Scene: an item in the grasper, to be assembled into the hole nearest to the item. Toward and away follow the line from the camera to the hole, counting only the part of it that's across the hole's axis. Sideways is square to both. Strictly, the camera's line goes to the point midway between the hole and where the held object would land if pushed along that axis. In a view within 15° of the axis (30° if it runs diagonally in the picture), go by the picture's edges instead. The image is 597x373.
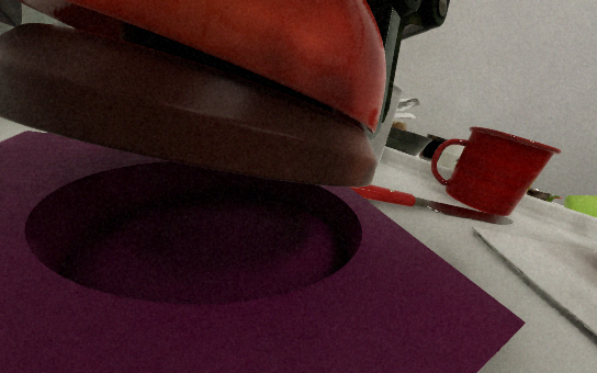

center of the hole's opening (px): (244, 202)
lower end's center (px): (243, 149)
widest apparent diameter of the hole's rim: 337 px
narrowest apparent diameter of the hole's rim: 141 px
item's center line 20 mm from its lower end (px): (251, 66)
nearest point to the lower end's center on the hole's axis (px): (247, 150)
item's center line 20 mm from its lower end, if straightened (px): (247, 62)
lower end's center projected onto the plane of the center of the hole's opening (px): (240, 202)
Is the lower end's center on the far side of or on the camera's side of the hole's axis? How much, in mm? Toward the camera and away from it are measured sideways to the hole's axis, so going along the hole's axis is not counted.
0.2 mm to the camera's side
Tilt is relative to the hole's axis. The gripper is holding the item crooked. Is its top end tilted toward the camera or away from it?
away
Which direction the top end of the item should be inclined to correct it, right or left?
It should be inclined to the left.
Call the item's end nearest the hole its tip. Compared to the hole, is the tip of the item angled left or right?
Left.
